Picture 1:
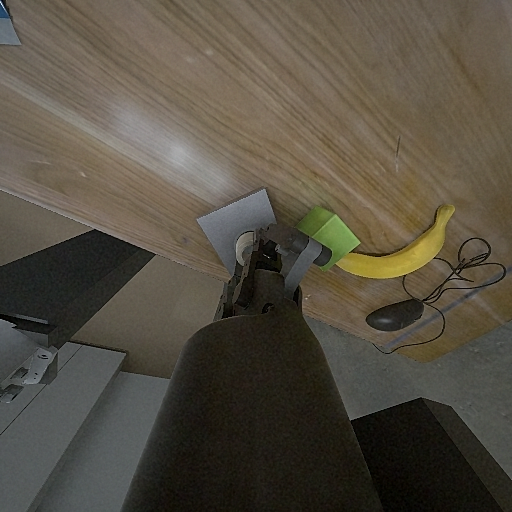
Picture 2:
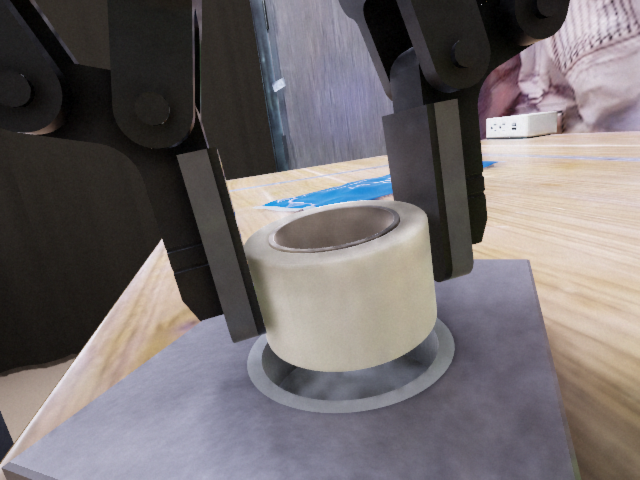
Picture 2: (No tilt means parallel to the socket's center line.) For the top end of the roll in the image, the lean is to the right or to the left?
left

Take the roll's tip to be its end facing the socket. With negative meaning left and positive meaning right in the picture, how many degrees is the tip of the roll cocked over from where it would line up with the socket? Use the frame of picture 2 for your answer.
2.7°

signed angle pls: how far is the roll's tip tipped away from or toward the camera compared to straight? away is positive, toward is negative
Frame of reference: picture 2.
+3.9°

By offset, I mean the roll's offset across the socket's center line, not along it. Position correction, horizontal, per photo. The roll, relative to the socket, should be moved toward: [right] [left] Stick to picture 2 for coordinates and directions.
Left

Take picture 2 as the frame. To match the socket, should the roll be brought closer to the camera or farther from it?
Closer
